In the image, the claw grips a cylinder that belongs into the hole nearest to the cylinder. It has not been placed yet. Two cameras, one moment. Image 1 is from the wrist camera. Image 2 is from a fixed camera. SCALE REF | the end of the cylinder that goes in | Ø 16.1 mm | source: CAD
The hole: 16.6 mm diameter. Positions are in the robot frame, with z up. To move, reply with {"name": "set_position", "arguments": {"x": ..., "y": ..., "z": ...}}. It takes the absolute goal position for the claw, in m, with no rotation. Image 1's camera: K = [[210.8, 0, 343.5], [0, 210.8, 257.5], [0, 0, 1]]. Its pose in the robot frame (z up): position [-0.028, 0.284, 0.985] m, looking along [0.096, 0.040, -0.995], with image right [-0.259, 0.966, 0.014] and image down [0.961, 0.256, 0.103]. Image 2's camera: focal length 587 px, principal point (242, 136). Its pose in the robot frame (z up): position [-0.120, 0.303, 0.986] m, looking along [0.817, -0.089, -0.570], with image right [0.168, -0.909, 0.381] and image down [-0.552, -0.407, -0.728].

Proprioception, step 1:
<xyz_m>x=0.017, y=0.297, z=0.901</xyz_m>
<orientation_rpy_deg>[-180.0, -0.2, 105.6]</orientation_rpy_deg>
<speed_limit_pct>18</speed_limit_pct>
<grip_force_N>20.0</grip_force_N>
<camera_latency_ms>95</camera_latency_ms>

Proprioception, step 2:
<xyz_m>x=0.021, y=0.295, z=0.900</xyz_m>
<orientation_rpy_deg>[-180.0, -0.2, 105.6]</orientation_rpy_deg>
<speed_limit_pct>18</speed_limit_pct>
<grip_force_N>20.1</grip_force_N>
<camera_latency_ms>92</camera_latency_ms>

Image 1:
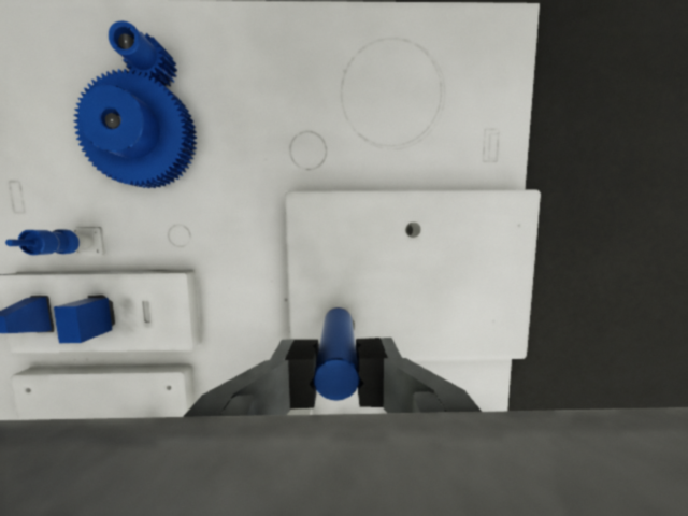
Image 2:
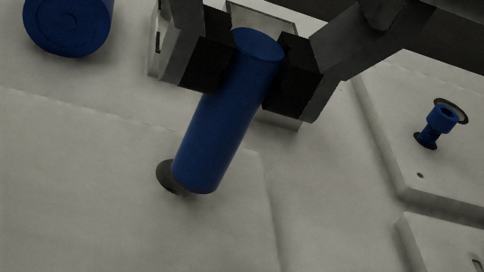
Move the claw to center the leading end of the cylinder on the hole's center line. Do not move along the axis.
{"name": "set_position", "arguments": {"x": 0.027, "y": 0.299, "z": 0.900}}
